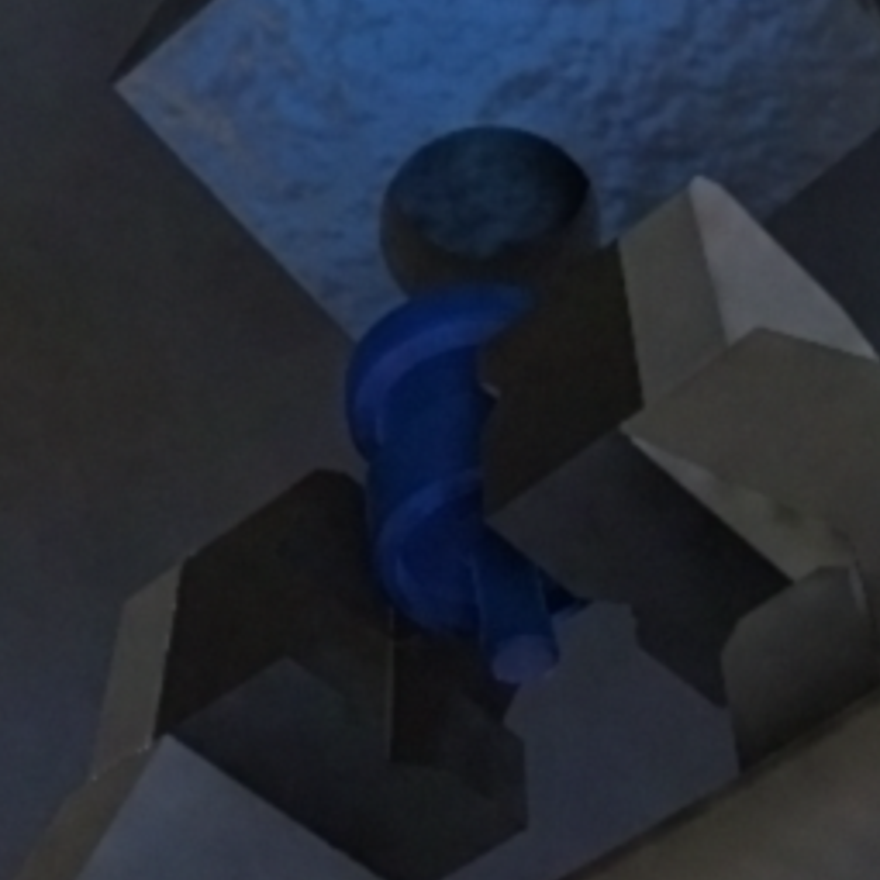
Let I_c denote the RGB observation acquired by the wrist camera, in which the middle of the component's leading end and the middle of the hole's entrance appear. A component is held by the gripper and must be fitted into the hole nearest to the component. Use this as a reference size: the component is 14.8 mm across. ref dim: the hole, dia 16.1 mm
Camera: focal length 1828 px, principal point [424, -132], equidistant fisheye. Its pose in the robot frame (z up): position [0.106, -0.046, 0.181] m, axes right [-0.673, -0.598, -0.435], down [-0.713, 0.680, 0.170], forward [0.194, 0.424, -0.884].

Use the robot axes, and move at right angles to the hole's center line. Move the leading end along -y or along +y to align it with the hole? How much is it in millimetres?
0 mm
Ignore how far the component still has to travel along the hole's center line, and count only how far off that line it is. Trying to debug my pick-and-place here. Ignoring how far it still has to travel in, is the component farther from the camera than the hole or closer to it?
Closer
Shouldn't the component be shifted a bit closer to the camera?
No
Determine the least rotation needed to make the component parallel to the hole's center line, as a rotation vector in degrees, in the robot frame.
[4, 14, 5]
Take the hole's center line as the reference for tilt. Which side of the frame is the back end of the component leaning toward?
Right
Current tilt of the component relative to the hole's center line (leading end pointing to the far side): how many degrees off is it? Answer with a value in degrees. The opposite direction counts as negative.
-14
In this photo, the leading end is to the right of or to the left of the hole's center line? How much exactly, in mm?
1 mm left
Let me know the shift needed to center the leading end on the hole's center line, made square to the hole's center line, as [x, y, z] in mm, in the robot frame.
[-1.5, 0.3, -0.4]
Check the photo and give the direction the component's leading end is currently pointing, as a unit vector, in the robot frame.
[0.53, 0.15, -0.83]
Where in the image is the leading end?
[468, 375]
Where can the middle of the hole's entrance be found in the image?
[489, 230]
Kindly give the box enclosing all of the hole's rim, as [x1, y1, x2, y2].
[378, 125, 601, 330]
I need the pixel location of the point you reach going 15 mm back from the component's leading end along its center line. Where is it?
[500, 557]
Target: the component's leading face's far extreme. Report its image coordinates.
[461, 466]
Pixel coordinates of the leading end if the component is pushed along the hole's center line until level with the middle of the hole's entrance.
[475, 214]
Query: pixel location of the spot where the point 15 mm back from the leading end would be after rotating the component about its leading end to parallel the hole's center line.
[462, 506]
